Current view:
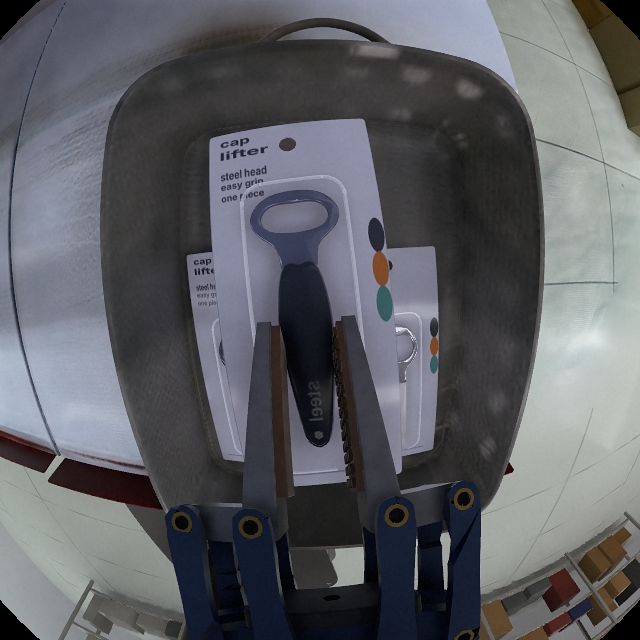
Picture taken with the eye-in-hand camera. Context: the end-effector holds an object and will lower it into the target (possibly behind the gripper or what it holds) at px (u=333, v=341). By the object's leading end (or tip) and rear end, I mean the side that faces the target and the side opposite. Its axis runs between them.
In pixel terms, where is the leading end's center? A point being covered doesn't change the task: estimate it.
(304, 304)
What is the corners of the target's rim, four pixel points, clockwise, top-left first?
(122, 81), (517, 80), (481, 520), (180, 535)
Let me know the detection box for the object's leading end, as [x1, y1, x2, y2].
[210, 119, 401, 486]
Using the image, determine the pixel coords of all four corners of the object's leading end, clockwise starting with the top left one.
(210, 139), (364, 119), (401, 472), (251, 486)
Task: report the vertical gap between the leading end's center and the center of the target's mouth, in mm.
13.6
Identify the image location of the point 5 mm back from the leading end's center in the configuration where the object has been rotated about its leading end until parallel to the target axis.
(303, 306)
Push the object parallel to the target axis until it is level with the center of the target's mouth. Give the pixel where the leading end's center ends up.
(305, 299)
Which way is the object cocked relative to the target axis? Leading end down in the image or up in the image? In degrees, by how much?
8 degrees down
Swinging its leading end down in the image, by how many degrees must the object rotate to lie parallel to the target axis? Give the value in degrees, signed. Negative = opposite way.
-8
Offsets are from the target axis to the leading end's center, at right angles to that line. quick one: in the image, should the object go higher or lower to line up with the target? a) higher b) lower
b
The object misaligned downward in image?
No
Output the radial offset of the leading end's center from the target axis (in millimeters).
22.8
